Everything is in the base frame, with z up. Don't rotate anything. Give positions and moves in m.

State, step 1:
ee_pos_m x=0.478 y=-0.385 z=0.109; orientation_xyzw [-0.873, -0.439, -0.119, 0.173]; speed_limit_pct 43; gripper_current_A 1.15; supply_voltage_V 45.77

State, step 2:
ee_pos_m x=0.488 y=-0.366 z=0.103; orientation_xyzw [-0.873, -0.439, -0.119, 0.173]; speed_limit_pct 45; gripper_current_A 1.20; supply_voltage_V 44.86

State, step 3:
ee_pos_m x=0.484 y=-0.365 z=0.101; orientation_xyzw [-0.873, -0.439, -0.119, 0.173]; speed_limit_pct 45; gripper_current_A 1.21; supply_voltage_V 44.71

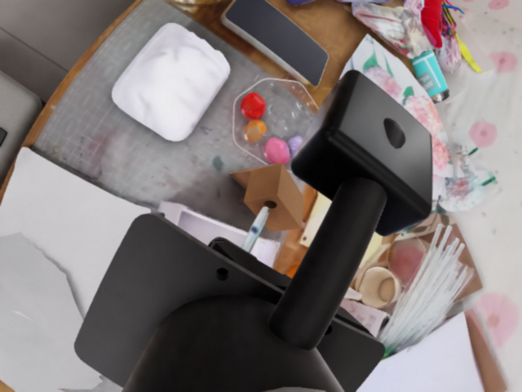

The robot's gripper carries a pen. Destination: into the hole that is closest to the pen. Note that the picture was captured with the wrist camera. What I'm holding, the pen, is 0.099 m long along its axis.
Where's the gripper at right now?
x=0.484 y=-0.365 z=0.101
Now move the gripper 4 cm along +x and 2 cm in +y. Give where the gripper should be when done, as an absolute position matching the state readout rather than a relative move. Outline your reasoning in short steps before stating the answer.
Now at x=0.484 y=-0.365 z=0.101
Move by x=0.040 y=0.020 z=0.000
x: 0.484 + 0.040 = 0.524
y: -0.365 + 0.020 = -0.345
z: 0.101 + 0.000 = 0.101
So: x=0.524 y=-0.345 z=0.101
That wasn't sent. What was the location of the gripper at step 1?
x=0.478 y=-0.385 z=0.109
